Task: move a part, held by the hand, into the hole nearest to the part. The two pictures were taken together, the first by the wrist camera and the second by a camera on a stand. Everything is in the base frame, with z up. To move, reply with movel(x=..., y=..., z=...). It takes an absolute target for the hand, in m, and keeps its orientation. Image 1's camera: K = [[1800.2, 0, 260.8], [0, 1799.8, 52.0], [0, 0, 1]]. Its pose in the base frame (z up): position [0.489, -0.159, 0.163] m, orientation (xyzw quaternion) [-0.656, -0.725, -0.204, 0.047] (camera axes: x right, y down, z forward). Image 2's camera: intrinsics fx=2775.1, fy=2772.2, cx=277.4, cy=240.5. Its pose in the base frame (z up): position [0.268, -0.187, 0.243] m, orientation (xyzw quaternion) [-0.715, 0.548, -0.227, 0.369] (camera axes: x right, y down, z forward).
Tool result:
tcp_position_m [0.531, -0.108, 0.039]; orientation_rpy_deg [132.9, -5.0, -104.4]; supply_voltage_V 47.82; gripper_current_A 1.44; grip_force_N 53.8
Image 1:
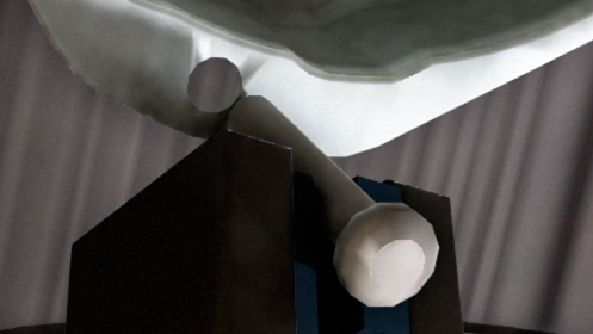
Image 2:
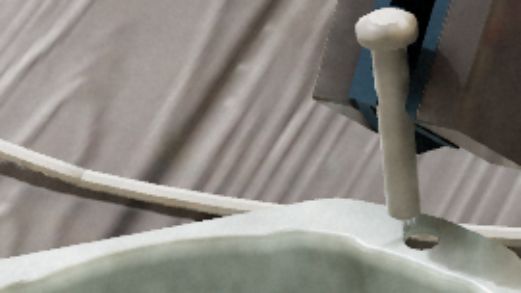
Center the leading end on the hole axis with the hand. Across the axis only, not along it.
movel(x=0.529, y=-0.111, z=0.039)
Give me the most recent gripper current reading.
1.44 A
